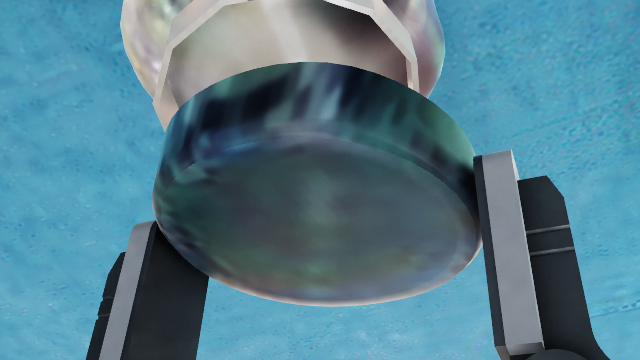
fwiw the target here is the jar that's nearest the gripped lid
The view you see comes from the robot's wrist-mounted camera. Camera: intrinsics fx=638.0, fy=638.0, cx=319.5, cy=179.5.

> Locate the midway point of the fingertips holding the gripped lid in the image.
[322, 213]
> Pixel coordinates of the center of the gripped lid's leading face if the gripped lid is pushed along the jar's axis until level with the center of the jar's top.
[318, 120]
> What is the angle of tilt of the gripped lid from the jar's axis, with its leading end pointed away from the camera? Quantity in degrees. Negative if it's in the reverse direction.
-11
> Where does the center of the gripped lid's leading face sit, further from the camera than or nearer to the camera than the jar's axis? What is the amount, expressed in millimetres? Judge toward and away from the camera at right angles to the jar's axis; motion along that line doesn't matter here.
3.1 mm further
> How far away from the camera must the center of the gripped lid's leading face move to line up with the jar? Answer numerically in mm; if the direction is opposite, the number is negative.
-3.1
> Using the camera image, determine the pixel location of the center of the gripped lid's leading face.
[322, 178]
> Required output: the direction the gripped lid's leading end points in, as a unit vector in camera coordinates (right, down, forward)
[0.04, -0.81, 0.58]
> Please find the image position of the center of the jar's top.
[289, 111]
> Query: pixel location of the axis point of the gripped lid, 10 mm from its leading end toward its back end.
[320, 218]
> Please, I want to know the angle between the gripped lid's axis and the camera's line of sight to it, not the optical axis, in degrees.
54
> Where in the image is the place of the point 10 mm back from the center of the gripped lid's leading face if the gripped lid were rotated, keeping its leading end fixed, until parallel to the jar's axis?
[324, 213]
